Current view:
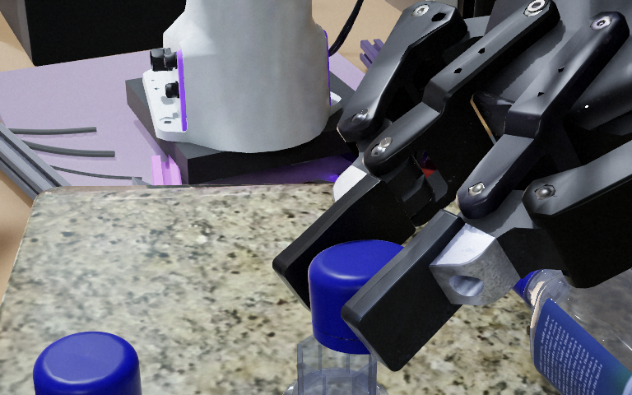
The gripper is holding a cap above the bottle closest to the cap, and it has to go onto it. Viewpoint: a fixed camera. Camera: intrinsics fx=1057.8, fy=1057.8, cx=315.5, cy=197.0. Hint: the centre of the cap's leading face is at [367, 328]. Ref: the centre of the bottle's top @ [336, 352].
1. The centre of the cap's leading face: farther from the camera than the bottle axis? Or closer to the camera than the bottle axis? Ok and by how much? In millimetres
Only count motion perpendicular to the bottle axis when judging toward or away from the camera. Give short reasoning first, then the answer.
Leading end at [367, 328], bottle at [336, 352]
Gap along the axis ≈ 17.7 mm
Pushed straight on, it lands at [365, 380]
Its miss has a component of 27.2 px closer to the camera
Scale that way ≈ 2.24 px/mm
Offset = 27.2 / 2.24 = 12.1 mm
Answer: 12.1 mm closer
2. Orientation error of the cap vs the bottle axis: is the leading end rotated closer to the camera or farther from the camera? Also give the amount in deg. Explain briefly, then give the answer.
If it were straight, the cap would be seen about 54° from end-on
It's seen about 62° from end-on
Its back end leans 62 - 54 = 8° farther from the camera, so its leading end points closer to the camera
Answer: 8° closer
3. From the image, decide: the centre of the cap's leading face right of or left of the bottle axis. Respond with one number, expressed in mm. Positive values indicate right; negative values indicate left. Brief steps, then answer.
Leading end at [367, 328], bottle at [336, 352]
Gap along the axis ≈ 17.7 mm
Pushed straight on, it lands at [365, 380]
Its miss has a component of 29.5 px right
Scale that way ≈ 3.58 px/mm
Offset = 29.5 / 3.58 = 8.2 mm
Answer: 8.2
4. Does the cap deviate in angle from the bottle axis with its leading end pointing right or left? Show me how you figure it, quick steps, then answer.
Leading end at [367, 328]
20 mm back along its center line: [362, 259]
If it were straight, that would be at [369, 264]
The difference has a component of 7.0 px left
At about 3.88 px/mm, that's 7.0 / 3.88 = 1.8 mm
Its back end leans asin(1.8 / 20) = 5° that way, so its leading end points right
Answer: Right
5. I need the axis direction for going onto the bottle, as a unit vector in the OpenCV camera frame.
[-0.01, 0.87, 0.49]
